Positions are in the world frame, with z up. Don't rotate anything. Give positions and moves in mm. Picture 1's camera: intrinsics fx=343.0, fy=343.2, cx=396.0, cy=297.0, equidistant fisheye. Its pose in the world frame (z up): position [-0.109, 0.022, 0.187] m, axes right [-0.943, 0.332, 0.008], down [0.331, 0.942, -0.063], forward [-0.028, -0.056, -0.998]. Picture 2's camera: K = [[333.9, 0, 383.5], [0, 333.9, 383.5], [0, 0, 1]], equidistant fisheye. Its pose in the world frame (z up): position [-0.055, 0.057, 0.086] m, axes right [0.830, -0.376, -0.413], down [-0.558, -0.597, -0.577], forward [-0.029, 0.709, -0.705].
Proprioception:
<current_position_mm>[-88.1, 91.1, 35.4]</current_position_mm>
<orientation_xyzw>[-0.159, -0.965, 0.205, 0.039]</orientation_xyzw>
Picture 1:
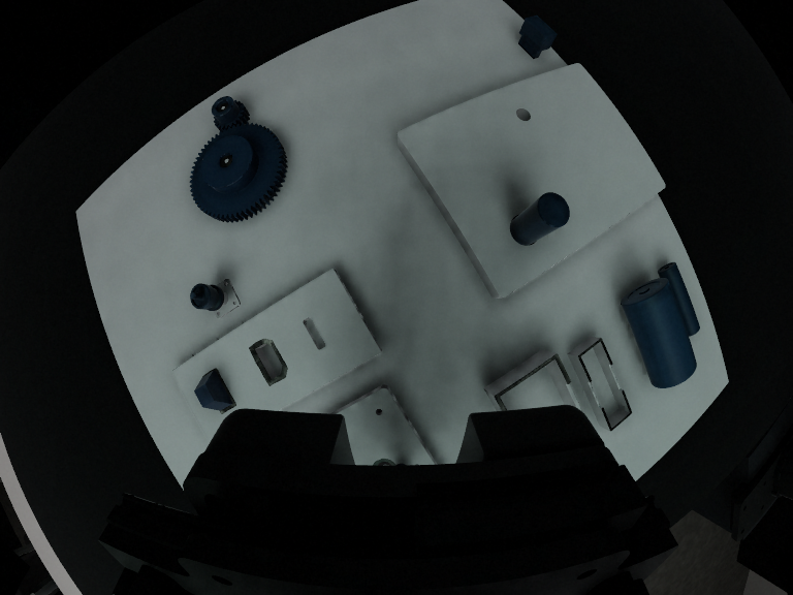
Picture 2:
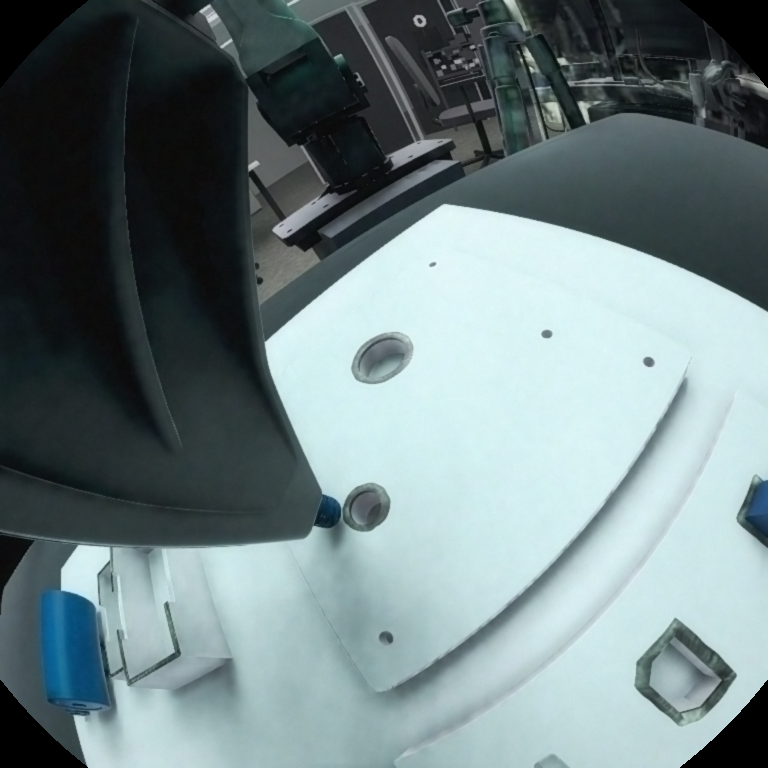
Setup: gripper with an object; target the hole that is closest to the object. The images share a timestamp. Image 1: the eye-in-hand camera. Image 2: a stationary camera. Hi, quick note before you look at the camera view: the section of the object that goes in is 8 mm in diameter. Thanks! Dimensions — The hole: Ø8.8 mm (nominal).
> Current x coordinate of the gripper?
-88.1 mm

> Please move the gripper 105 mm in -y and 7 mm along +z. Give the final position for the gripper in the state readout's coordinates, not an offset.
[-88.1, -13.9, 42.4]

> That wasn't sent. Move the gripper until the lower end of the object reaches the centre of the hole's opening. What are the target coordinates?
[-79.8, 88.9, 32.3]
